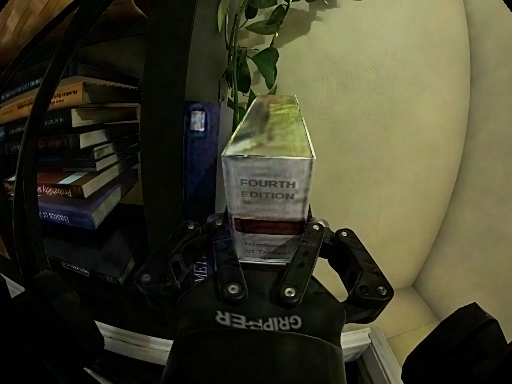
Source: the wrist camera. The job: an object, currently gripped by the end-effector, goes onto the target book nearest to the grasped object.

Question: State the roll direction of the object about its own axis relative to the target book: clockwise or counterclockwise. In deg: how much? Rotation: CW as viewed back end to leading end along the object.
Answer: 16° counterclockwise
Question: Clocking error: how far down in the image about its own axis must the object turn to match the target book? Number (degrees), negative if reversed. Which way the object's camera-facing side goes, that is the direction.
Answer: -16
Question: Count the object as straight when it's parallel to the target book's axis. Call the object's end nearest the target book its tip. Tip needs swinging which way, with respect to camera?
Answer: Toward the camera.
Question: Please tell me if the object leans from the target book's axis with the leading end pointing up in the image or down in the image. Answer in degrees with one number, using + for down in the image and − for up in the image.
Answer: 1
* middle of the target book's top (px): x=223, y=204
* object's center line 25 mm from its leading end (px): x=271, y=207
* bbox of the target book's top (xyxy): [214, 103, 232, 320]
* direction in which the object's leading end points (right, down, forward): [-0.99, -0.05, 0.10]
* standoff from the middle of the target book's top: 35.6 mm
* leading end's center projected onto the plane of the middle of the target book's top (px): x=221, y=204
